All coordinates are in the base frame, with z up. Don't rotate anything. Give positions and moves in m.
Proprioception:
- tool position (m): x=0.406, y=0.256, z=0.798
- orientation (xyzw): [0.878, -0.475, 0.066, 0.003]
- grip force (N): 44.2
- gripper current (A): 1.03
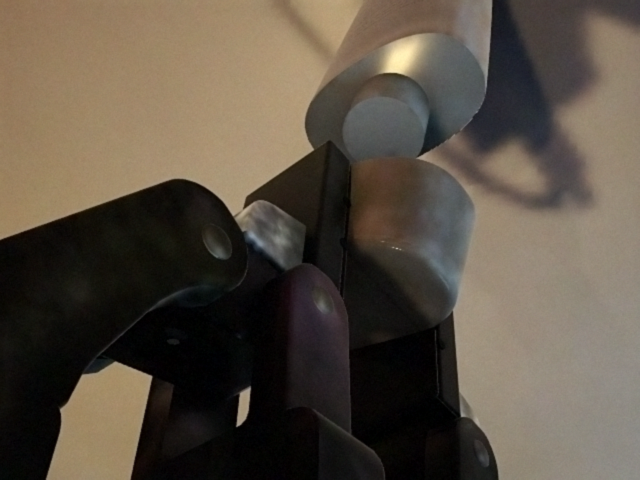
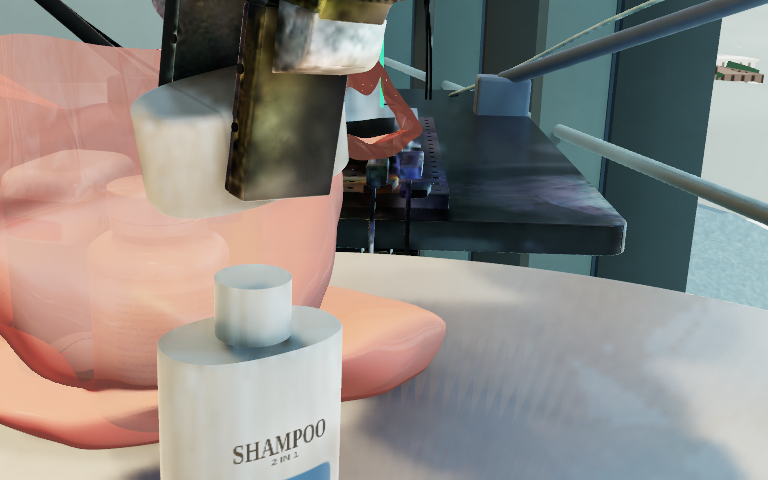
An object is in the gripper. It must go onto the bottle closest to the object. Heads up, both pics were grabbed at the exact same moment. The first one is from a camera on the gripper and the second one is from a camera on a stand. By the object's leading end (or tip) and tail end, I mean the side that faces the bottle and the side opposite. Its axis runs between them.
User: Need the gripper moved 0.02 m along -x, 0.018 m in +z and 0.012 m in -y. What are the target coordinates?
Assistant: x=0.386, y=0.244, z=0.816

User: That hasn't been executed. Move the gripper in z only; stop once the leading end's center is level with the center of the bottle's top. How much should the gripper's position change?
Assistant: x=0.000, y=0.000, z=-0.025
